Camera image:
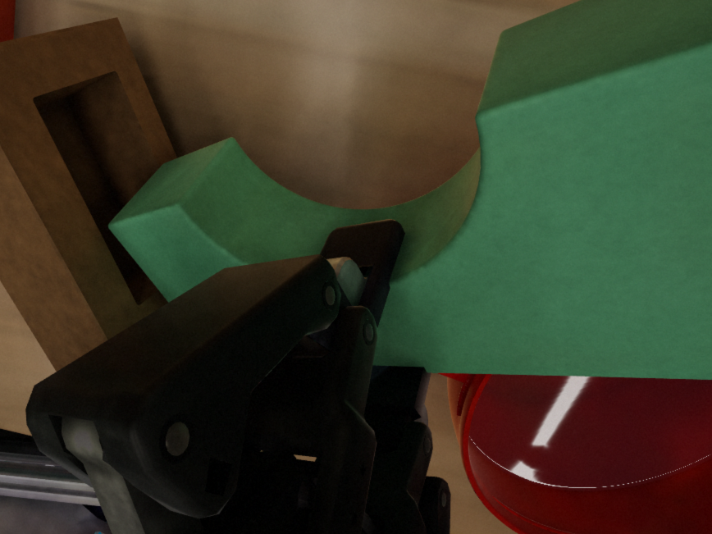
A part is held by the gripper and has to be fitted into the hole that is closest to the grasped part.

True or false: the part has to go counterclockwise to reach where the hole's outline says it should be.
False.
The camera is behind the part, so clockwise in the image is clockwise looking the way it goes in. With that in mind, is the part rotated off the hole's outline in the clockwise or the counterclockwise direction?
It's rotated off in the counterclockwise direction.
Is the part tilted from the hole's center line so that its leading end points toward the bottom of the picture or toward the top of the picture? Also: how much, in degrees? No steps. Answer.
1 degree down
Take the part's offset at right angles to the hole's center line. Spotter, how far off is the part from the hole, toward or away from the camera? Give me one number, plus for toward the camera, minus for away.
-19 mm
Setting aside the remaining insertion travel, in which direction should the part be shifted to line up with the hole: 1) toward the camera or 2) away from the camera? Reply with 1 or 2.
1
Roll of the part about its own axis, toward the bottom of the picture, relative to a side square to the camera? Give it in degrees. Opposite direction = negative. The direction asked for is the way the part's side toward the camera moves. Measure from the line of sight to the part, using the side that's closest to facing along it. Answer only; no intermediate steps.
+36
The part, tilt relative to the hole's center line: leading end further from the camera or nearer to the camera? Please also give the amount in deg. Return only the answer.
4 degrees further
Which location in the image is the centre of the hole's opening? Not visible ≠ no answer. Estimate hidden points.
[127, 188]
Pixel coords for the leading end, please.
[191, 268]
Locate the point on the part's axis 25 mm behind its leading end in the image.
[239, 261]
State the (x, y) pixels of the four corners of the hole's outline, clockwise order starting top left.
[31, 98], [116, 70], [198, 255], [138, 306]
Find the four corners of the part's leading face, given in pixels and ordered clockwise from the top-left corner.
[162, 162], [256, 300], [218, 367], [103, 226]
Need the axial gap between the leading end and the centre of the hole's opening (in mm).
5
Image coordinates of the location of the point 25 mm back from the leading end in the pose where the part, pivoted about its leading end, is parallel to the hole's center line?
[242, 261]
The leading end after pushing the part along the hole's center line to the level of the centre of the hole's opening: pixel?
[182, 270]
